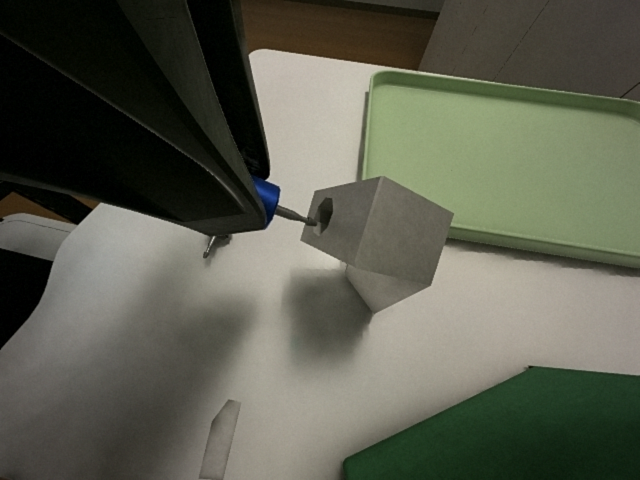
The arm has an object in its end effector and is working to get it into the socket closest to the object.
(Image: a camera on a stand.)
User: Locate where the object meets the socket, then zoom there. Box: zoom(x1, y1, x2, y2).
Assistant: zoom(240, 160, 370, 290)
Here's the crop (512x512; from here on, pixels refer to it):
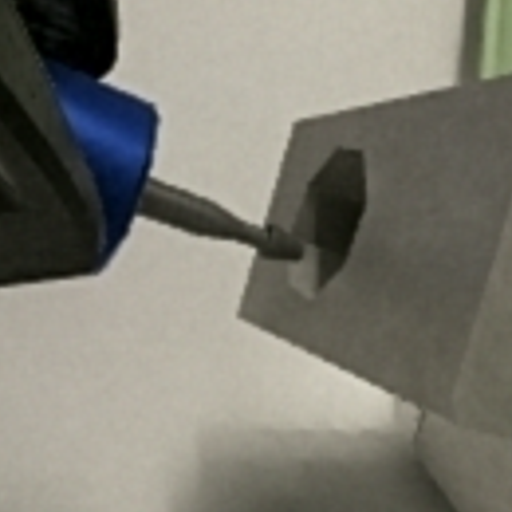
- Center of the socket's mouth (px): [324, 221]
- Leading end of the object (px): [301, 253]
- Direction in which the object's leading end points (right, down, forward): [0.86, 0.28, 0.43]
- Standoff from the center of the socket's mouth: 0.9 mm
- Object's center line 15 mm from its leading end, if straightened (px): [170, 211]
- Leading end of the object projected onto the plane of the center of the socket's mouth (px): [309, 256]

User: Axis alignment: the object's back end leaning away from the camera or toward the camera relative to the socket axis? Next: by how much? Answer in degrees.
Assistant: 0 degrees

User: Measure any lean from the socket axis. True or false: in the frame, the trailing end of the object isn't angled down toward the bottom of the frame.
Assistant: True

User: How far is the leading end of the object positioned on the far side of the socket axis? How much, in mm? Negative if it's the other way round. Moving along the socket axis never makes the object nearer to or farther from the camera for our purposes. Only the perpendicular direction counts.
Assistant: 1.0

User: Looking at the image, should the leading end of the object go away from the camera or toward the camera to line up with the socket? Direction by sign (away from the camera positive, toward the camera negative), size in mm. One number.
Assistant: -1.0

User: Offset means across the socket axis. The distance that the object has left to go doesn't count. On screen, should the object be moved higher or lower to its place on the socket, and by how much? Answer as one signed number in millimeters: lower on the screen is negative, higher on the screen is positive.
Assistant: +4.0 mm

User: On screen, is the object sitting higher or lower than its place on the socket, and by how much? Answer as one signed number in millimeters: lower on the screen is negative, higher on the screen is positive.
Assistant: -4.0 mm
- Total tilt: 2 degrees
